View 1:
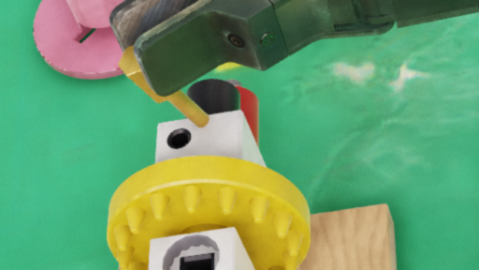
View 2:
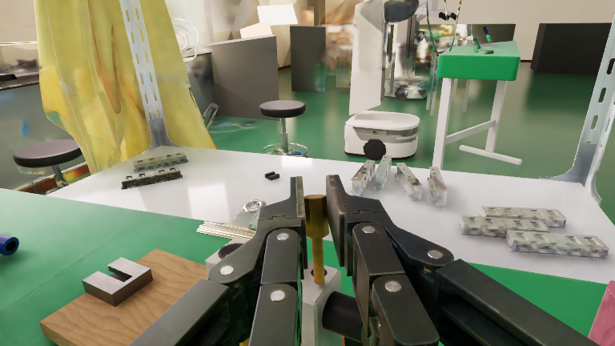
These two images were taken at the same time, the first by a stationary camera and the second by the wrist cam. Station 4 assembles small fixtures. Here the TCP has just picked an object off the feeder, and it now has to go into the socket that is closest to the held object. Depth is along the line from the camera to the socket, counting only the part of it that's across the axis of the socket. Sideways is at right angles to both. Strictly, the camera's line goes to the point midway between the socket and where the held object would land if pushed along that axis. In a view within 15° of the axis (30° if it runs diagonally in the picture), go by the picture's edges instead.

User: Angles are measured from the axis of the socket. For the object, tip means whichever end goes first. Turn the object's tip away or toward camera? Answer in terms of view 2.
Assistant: away
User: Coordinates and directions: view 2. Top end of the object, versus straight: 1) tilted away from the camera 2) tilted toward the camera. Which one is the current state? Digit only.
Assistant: 1
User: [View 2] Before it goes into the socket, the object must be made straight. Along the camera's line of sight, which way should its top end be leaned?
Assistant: Toward the camera
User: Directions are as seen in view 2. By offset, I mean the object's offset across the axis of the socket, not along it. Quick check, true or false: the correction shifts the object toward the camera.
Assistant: False
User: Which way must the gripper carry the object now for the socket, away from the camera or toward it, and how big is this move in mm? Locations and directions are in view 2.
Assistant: Away from the camera, 9.2 mm.
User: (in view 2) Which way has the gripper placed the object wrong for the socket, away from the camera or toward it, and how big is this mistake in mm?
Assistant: Toward the camera, 9.2 mm.
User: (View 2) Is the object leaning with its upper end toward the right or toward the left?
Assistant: Its upper end is leaning toward the left.
